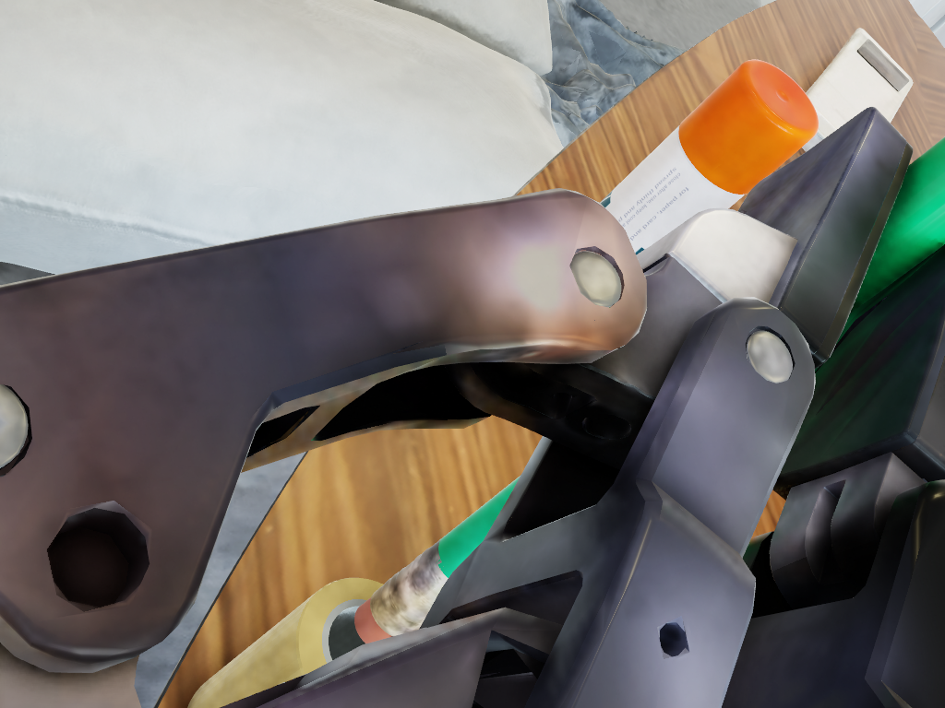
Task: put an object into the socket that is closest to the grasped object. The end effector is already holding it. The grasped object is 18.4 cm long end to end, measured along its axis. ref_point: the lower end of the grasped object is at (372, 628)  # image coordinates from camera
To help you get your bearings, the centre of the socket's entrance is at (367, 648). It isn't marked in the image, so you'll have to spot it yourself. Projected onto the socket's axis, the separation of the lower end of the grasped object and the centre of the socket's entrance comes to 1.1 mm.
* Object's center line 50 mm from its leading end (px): (555, 484)
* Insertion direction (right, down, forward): [-0.53, 0.51, 0.68]
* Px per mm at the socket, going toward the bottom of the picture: 5.8
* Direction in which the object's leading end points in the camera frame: [-0.60, 0.57, 0.56]
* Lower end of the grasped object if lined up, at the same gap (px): (370, 646)
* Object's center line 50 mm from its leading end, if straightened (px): (536, 513)
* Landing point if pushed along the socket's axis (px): (369, 630)

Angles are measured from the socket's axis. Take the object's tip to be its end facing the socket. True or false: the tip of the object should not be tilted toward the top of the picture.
False

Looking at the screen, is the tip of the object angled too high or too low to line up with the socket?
Too low

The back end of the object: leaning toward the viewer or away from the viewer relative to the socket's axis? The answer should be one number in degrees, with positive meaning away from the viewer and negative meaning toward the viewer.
8.2

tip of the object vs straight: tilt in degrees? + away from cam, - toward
-8.2°

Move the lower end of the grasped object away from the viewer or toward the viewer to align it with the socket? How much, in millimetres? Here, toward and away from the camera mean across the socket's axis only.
Toward, 2.4 mm

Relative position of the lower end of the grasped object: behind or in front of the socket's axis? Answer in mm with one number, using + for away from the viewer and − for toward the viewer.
2.4
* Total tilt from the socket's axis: 8.5 degrees
